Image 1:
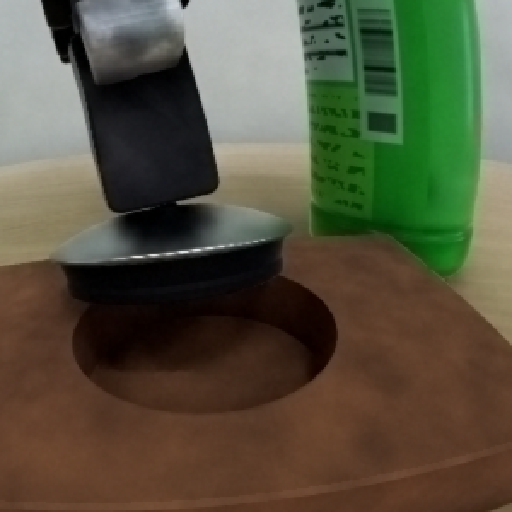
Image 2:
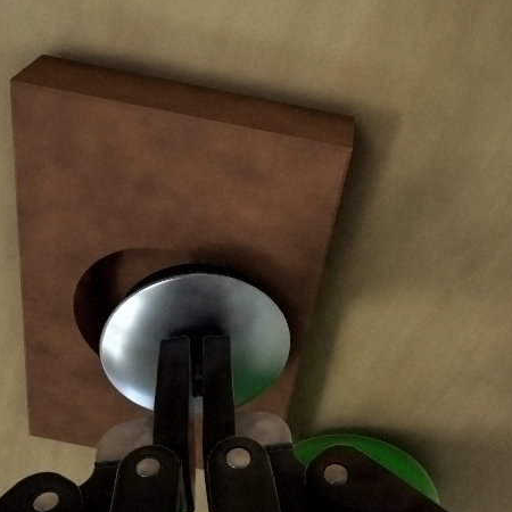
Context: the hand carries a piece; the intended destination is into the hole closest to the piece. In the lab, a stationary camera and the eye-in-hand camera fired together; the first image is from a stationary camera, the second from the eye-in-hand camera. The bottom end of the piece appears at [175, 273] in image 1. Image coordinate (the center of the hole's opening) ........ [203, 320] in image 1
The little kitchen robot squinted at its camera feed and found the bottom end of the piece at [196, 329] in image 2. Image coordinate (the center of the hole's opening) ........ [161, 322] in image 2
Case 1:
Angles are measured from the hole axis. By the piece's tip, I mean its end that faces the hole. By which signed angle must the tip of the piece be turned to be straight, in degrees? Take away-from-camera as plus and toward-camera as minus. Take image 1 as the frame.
+13°
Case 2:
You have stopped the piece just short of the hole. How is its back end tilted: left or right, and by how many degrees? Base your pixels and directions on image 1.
Left, 2°
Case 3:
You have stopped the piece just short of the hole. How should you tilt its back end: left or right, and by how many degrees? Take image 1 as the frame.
Right, 2°
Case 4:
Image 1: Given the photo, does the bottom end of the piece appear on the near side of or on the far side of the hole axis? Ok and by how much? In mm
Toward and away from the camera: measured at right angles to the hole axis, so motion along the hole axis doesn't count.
Far side, 10.7 mm
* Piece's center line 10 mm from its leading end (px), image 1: [169, 227]
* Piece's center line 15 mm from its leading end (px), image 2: [197, 367]
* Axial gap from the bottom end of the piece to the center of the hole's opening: 5.4 mm
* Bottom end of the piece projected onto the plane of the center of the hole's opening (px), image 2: [200, 317]
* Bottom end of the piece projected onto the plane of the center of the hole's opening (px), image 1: [177, 296]
